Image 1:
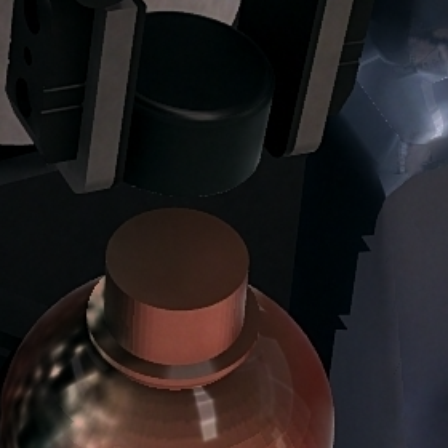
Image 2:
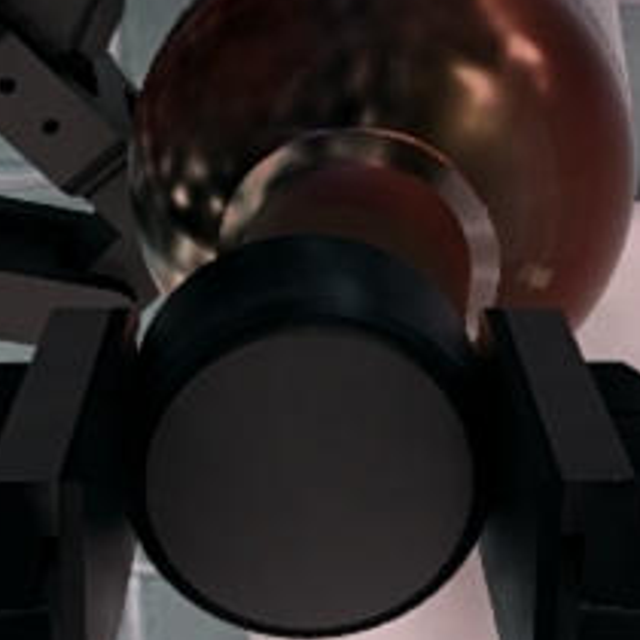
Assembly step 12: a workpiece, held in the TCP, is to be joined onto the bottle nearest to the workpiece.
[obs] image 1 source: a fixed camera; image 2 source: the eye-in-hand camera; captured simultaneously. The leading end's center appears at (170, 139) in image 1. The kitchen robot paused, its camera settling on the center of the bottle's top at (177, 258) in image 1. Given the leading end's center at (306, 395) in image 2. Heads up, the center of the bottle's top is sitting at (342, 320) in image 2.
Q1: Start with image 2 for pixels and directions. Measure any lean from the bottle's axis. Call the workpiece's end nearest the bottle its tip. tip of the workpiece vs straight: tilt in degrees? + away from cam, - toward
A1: +3°
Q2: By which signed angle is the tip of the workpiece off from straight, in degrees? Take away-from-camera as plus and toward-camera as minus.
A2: +3°
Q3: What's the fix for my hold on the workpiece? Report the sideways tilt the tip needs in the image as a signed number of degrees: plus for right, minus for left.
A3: 7°
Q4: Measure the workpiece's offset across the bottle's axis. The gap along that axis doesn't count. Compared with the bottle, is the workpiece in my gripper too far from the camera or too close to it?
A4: It's too close to the camera.
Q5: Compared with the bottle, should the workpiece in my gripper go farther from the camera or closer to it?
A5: It should go farther from the camera.
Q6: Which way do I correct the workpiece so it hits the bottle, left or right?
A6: right
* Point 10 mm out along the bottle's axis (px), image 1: (180, 217)
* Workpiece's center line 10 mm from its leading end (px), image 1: (180, 92)
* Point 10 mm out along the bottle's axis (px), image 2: (331, 363)
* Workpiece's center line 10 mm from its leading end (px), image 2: (307, 447)
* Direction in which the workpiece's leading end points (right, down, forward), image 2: [-0.02, -0.31, 0.95]
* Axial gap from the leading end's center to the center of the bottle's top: 25.0 mm
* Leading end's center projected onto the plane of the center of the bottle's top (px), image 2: (336, 284)
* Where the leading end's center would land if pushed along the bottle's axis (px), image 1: (164, 243)
